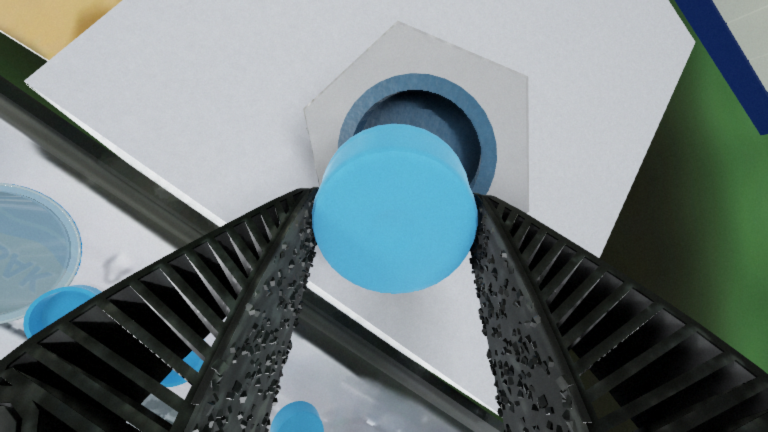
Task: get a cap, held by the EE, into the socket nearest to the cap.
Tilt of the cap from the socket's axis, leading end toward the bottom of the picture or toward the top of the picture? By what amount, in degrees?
Up, 6 deg
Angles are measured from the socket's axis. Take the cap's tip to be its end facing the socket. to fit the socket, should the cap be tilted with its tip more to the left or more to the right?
right
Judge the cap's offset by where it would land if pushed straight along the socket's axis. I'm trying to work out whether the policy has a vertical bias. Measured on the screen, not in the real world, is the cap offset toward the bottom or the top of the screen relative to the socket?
Bottom
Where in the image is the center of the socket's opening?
[413, 159]
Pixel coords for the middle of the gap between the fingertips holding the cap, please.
[394, 200]
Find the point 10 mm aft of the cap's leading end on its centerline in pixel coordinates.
[394, 216]
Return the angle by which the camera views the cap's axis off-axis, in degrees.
24 deg
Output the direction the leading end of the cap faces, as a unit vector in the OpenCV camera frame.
[0.03, -0.46, 0.89]
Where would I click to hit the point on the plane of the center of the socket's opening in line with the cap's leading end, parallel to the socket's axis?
[412, 169]
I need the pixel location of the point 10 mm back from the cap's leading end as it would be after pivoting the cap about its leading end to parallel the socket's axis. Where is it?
[384, 211]
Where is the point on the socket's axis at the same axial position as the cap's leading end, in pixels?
[394, 183]
